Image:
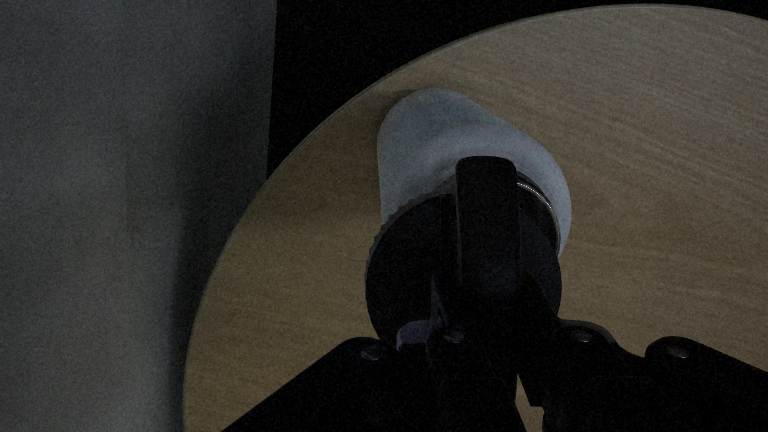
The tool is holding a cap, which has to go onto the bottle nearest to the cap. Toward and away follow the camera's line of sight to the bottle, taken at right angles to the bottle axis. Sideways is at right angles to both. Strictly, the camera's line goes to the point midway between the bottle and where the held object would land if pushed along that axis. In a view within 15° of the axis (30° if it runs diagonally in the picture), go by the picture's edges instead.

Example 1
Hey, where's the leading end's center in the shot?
[455, 277]

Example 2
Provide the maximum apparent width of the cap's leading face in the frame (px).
182 px

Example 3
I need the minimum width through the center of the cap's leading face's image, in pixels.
176 px

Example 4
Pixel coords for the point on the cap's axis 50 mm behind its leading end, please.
[480, 314]

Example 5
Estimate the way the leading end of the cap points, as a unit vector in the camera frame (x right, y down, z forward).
[-0.03, -0.11, 0.99]

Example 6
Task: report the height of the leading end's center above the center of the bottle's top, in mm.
23.8 mm

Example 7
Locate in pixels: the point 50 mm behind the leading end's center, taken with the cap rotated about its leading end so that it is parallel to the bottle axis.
[479, 343]

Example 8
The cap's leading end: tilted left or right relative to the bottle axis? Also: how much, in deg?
left, 5°

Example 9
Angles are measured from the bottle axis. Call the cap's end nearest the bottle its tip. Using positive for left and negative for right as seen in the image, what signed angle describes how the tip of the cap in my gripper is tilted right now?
5°

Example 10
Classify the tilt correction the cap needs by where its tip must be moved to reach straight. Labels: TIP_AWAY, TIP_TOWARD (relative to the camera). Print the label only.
TIP_TOWARD

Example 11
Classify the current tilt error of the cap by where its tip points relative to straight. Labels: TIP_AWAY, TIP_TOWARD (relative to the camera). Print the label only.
TIP_AWAY
